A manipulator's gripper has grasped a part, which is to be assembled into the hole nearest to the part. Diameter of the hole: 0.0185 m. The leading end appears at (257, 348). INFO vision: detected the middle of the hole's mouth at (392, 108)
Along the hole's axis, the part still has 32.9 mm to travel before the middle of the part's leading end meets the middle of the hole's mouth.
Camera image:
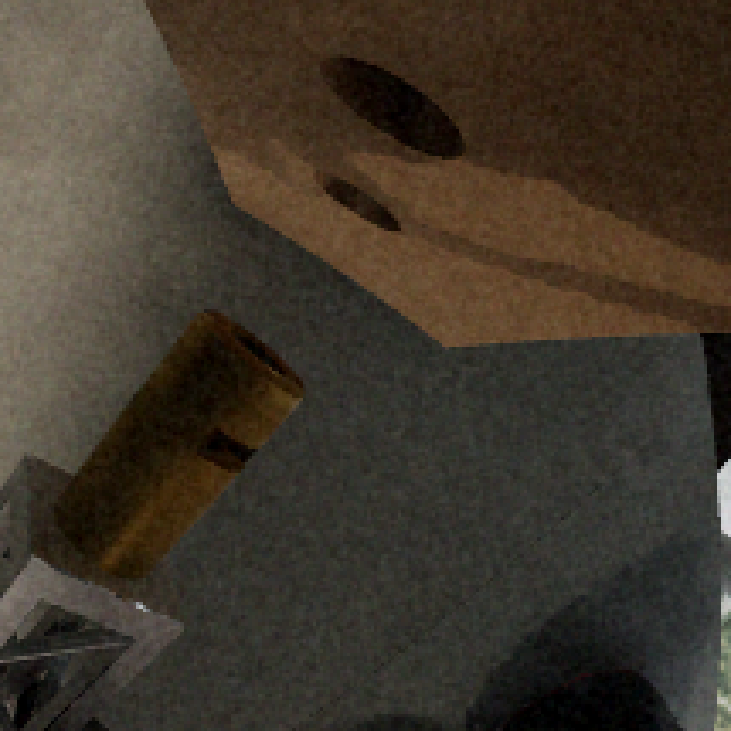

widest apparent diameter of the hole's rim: 169 px
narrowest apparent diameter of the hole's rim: 55 px
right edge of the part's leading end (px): (310, 392)
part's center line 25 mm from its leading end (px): (127, 506)
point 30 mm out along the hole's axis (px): (259, 318)
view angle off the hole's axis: 69 degrees
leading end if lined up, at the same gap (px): (245, 339)
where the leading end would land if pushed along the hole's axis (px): (407, 112)
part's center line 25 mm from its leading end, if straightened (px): (138, 528)
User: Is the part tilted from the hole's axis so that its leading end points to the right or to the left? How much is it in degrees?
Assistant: 6 degrees right
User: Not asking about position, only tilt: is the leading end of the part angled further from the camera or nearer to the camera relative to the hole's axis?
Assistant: nearer
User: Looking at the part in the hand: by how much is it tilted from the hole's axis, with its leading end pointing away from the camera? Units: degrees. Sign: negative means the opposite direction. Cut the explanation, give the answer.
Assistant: -8
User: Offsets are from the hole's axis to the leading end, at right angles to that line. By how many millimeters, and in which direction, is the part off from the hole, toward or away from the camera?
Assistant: 2 mm toward the camera
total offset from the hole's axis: 2 mm
